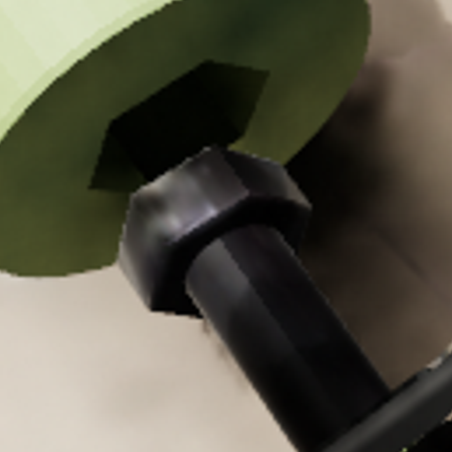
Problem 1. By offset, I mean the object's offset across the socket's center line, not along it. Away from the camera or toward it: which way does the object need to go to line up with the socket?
toward
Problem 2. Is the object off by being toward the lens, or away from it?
Away from the lens, 3.6 mm.
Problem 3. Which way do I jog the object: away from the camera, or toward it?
toward
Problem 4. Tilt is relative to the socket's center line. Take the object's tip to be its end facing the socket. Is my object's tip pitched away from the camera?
Yes.
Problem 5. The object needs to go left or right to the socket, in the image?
Right
